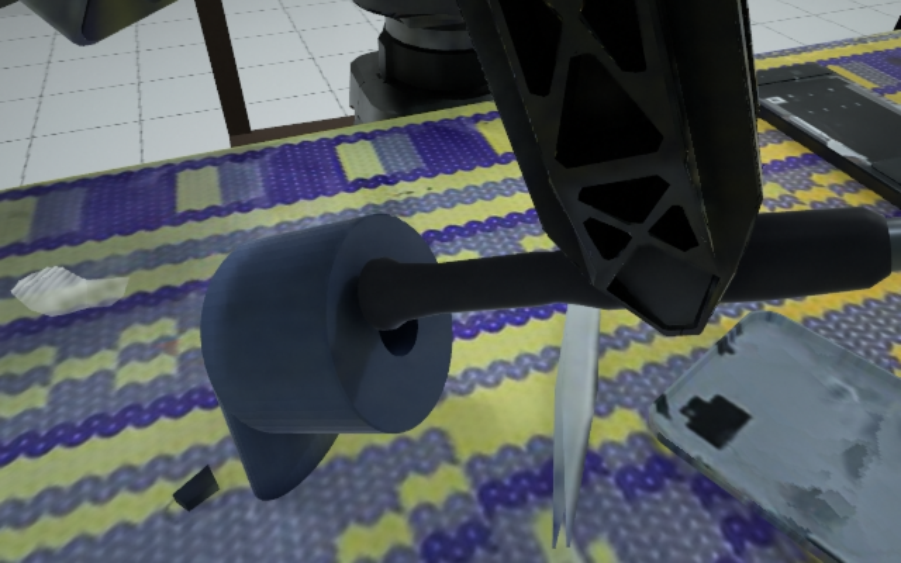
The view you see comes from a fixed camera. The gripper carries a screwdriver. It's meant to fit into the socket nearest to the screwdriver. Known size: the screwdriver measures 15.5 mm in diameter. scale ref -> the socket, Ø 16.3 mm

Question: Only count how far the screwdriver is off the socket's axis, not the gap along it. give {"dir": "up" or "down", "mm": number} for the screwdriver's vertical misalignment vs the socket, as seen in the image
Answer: {"dir": "up", "mm": 6.6}
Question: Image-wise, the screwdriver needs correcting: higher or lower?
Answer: Lower
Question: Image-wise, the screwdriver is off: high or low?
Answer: High
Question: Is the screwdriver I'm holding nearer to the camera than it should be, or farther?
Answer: It's nearer than it should be.
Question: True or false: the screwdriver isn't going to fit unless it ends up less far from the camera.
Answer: False
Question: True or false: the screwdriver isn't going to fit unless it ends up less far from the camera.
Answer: False
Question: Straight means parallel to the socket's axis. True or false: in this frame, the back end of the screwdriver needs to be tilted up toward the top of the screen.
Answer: True
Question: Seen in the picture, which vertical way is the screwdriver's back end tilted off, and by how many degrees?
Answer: Down, 2°
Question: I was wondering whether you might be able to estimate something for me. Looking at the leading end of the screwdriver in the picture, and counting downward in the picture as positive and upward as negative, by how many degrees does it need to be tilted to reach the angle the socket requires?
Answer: +2°
